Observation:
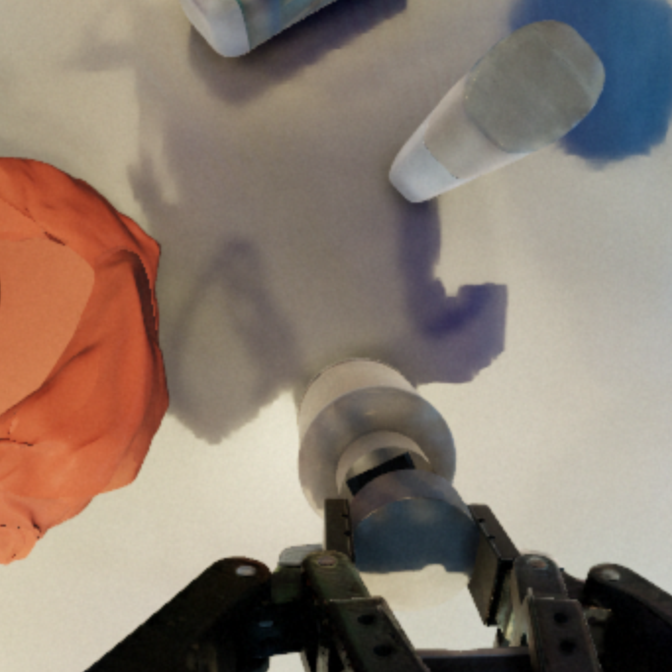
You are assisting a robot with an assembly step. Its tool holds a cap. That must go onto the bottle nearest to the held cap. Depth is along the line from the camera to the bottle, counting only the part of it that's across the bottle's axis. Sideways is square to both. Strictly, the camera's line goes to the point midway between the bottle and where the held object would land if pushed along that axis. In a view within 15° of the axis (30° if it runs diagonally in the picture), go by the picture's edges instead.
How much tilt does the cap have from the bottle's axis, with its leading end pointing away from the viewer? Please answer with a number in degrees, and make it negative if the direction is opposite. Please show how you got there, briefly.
If it were straight, the cap would be seen about 28° from end-on
It's seen about 32° from end-on
Its back end leans 32 - 28 = 4° away from the viewer, so its leading end points toward the viewer
Answer: -4

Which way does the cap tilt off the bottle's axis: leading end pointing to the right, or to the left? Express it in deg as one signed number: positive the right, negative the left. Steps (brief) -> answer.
Leading end at (405,524)
10 mm back along its center line: (410,542)
If it were straight, that would be at (411,539)
The difference has a component of 2.7 px to the left
At about 3.39 px/mm, that's 2.7 / 3.39 = 0.8 mm
Its back end leans asin(0.8 / 10) = 5° that way, so its leading end points to the right
Answer: +5

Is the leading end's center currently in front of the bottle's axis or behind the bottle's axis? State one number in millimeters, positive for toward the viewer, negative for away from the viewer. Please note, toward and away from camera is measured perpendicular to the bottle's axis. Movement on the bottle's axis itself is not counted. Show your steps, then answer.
Leading end at (405,524), bottle at (390,494)
Gap along the axis ≈ 3.2 mm
Pushed straight on, it lands at (404,520)
Its miss has a component of 29.2 px away from the viewer
Scale that way ≈ 2.86 px/mm
Offset = 29.2 / 2.86 = 10.2 mm
Answer: -10.2
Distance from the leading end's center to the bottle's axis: 10.2 mm
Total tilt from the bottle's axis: 6°
